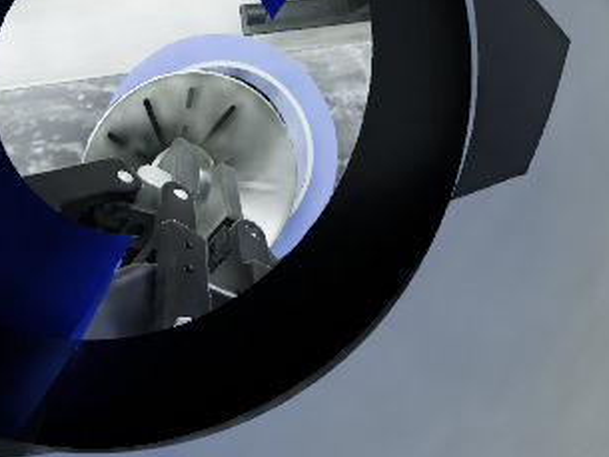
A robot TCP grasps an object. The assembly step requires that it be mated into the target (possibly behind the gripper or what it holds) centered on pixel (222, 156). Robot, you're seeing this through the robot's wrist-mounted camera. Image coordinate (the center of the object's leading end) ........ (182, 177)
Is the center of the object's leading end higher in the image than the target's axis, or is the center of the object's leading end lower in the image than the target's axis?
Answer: Lower
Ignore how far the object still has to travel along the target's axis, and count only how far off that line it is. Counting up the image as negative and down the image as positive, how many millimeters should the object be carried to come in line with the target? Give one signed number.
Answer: -8.1 mm
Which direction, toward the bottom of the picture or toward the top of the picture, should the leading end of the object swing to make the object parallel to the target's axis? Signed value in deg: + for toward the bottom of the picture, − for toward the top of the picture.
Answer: 5
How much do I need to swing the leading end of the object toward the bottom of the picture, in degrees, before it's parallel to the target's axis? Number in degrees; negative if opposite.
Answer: 5
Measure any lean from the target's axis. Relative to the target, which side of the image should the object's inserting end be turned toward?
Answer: Right
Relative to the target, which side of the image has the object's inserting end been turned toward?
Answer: Left
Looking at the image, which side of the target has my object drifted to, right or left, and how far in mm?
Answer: Left, 18.0 mm
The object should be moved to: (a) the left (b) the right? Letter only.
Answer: b
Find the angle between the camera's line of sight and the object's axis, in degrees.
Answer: 18°
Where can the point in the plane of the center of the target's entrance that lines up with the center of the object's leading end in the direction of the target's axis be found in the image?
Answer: (180, 175)
